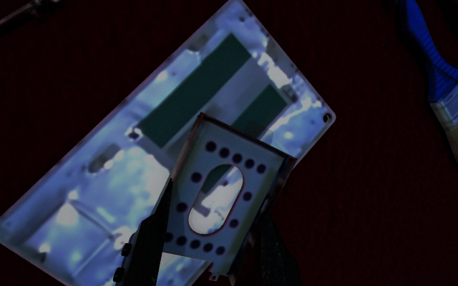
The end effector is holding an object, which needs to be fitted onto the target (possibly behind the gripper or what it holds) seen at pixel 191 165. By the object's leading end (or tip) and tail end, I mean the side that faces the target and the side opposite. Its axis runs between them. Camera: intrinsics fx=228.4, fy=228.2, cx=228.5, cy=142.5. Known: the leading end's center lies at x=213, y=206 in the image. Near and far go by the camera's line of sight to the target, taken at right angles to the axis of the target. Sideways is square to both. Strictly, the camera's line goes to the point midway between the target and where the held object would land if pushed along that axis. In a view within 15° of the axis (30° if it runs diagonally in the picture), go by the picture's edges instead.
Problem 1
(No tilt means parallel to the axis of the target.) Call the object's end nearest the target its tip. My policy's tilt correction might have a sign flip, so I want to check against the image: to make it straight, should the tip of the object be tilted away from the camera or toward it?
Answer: The tip should be tilted away from the camera.
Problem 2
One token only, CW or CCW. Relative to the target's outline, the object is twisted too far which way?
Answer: CCW
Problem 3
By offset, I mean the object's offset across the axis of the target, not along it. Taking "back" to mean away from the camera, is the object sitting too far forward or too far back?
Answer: too far back
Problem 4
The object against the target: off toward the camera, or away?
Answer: away
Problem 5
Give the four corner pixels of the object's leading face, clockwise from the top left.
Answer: x=198, y=110, x=289, y=154, x=225, y=283, x=126, y=265
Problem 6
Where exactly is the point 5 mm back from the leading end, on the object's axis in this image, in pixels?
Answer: x=215, y=210
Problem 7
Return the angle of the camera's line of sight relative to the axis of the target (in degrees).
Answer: 11
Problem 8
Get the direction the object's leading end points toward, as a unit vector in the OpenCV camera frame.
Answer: [-0.31, -0.21, 0.93]
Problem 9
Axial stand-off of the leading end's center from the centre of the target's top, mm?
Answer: Hard to tell when looking along the axis: roughly 3 to 21 mm. A look from the side would settle it.
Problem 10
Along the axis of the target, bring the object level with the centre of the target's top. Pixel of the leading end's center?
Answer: x=210, y=201
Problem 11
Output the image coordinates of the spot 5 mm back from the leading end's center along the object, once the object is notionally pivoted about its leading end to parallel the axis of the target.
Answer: x=214, y=209
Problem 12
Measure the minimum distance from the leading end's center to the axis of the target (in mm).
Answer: 29.8
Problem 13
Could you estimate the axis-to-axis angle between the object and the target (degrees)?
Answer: 9
